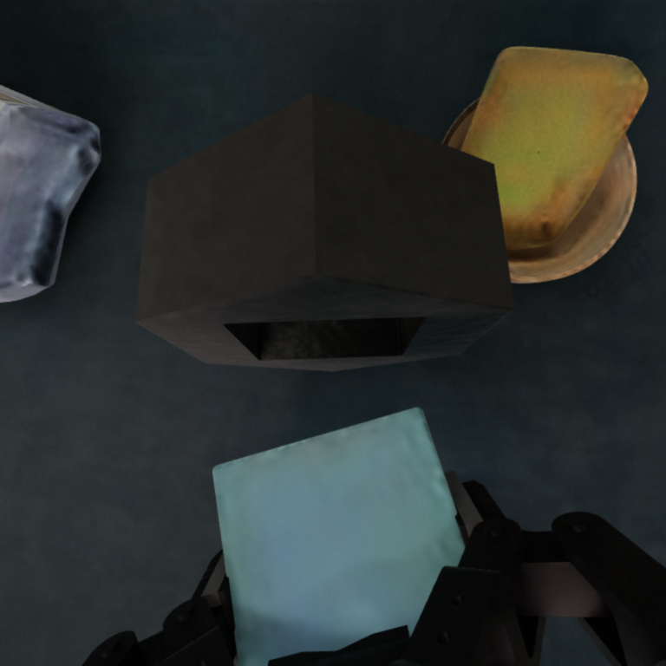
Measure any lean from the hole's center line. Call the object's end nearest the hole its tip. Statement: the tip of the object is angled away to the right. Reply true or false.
false
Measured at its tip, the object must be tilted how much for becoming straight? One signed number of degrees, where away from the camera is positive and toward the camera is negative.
-8.9°
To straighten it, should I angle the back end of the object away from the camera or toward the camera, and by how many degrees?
Away from the camera, 8.9 degrees
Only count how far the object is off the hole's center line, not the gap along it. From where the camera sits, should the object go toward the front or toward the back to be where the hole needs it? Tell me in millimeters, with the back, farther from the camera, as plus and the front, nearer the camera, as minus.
+4 mm
